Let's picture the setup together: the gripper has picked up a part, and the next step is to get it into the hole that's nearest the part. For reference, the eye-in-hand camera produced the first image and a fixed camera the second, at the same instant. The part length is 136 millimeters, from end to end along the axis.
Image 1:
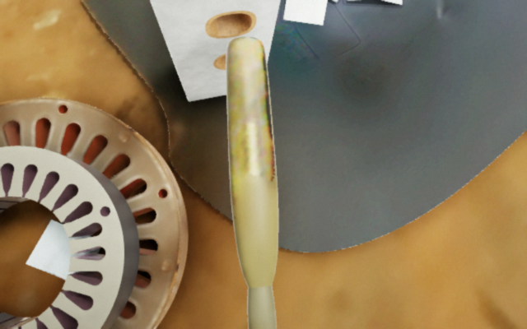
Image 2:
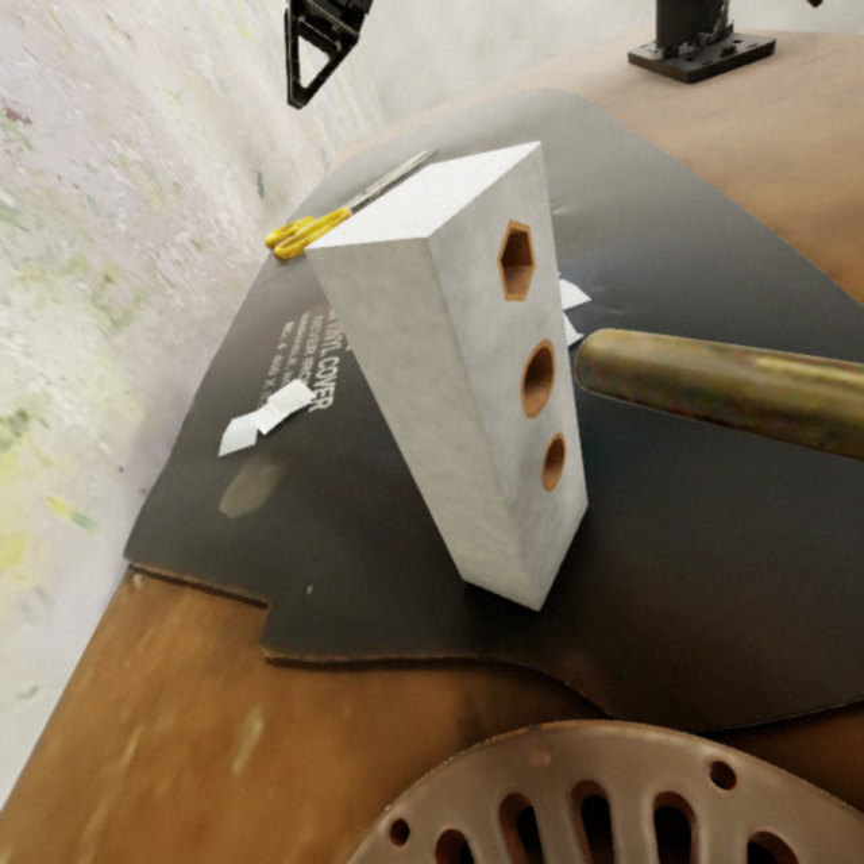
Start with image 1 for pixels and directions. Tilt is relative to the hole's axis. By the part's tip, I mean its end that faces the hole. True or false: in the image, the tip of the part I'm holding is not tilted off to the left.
True

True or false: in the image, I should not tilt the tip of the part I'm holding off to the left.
False

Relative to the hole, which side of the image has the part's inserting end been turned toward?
Right

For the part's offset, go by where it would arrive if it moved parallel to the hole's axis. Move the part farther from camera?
Yes

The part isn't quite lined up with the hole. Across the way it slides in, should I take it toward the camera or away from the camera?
away

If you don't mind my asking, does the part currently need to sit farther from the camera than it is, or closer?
farther

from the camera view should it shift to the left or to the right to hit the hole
to the left
